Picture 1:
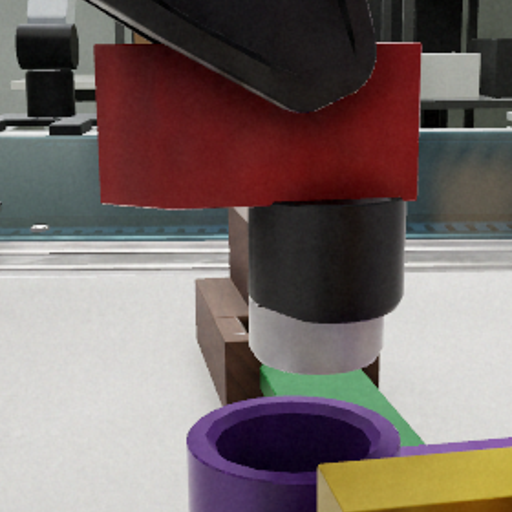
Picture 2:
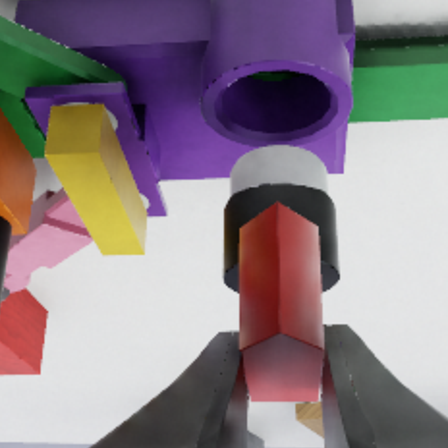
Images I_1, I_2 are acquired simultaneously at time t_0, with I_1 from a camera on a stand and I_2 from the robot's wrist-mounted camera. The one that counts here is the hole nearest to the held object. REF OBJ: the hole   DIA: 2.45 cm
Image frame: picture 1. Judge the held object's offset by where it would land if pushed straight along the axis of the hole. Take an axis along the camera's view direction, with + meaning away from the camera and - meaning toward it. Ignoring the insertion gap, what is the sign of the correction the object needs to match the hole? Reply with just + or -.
-
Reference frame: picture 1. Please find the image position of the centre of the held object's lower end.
[315, 355]
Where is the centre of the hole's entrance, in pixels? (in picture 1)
[293, 434]
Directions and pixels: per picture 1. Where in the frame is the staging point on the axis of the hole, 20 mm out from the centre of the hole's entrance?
[293, 313]
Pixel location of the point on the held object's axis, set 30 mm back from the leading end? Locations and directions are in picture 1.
[317, 165]
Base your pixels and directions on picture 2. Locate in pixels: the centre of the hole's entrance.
[276, 108]
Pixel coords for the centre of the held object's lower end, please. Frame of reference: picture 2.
[278, 167]
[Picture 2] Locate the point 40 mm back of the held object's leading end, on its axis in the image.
[282, 345]
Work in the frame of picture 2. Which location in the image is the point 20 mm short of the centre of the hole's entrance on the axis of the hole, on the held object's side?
[278, 187]
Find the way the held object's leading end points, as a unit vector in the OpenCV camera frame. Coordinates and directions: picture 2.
[0.01, -0.88, 0.47]
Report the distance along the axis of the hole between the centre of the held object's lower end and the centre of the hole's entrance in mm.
13.0 mm
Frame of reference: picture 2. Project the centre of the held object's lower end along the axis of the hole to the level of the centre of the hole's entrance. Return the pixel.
[277, 117]
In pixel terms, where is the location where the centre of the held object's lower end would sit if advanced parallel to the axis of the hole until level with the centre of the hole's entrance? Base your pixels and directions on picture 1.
[315, 432]
